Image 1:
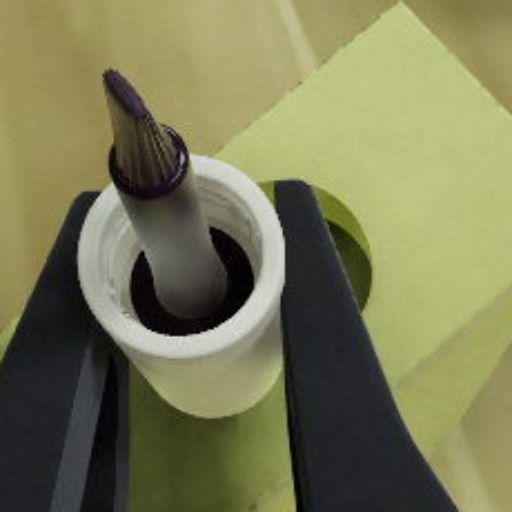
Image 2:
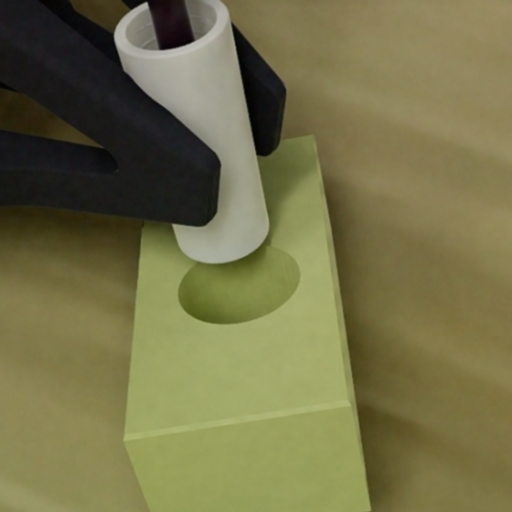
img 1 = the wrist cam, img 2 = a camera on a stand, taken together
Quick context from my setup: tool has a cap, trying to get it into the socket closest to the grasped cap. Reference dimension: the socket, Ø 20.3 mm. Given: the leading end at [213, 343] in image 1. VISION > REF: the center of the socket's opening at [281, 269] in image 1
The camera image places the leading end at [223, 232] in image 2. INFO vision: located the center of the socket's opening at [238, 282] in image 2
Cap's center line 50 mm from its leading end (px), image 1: [169, 222]
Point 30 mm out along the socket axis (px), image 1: [252, 218]
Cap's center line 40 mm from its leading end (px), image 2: [171, 27]
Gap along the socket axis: 2.8 mm
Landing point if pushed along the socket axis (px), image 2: [226, 245]
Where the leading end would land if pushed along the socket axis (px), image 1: [216, 346]
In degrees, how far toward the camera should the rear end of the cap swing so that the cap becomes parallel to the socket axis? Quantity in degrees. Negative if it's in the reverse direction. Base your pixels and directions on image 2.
-5.9
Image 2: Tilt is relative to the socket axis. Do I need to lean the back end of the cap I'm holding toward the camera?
No.
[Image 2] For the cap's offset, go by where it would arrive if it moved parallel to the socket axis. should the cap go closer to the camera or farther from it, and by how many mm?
closer to the camera, 11.1 mm
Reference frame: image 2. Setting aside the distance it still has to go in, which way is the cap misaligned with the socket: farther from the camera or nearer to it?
Farther
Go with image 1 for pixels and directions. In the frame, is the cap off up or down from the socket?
down
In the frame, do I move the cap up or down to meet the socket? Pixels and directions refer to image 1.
up
